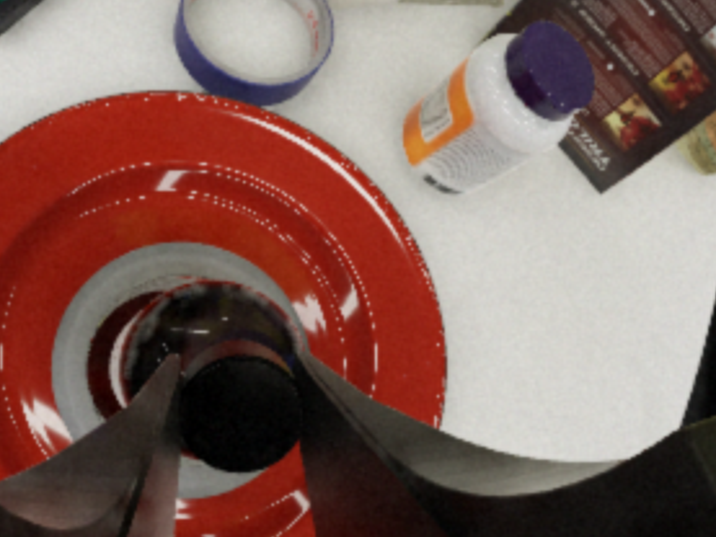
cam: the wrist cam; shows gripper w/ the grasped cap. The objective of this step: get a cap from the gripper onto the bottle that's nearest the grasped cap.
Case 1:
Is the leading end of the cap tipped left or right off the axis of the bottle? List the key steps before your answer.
Leading end at (237,394)
20 mm back along its center line: (242,415)
If it were straight, that would be at (260,397)
The difference has a component of 16.8 px left
At about 4.78 px/mm, that's 16.8 / 4.78 = 3.5 mm
Its back end leans asin(3.5 / 20) = 10° that way, so its leading end points right
Answer: right
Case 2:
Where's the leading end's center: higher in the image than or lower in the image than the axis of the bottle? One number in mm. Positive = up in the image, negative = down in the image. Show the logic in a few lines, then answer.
Leading end at (237,394), bottle at (245,371)
Gap along the axis ≈ 8.0 mm
Pushed straight on, it lands at (229,392)
Its miss has a component of 20.9 px down in the image
Scale that way ≈ 3.91 px/mm
Offset = 20.9 / 3.91 = 5.3 mm
Answer: -5.3
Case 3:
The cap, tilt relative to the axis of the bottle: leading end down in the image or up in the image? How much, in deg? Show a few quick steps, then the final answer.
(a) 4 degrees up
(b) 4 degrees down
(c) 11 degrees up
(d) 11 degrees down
Leading end at (237,394)
20 mm back along its center line: (242,415)
If it were straight, that would be at (260,397)
The difference has a component of 17.8 px down in the image
At about 4.75 px/mm, that's 17.8 / 4.75 = 3.7 mm
Its back end leans asin(3.7 / 20) = 11° that way, so its leading end points up in the image
Answer: c
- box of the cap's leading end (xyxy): [179, 339, 294, 446]
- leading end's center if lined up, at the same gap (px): (253,371)
